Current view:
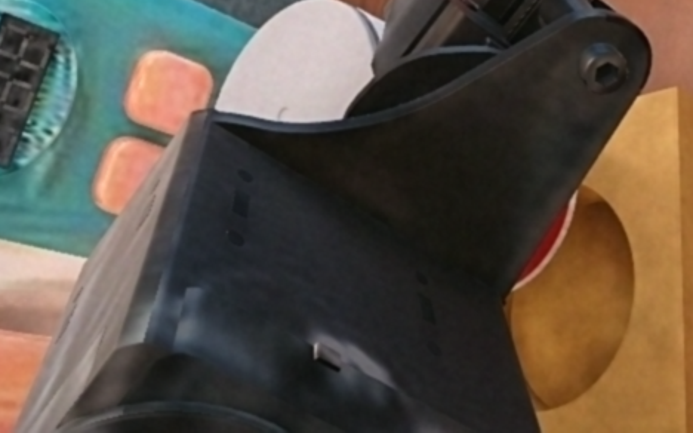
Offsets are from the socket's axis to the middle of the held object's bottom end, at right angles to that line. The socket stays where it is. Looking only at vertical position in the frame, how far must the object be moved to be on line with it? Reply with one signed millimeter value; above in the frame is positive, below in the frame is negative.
-16.1 mm

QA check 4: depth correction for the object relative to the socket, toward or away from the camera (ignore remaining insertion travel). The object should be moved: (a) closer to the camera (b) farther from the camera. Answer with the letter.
a

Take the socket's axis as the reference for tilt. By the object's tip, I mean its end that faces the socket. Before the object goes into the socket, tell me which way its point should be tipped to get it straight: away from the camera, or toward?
Toward

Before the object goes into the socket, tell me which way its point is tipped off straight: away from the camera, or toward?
Away

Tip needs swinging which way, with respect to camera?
Toward the camera.
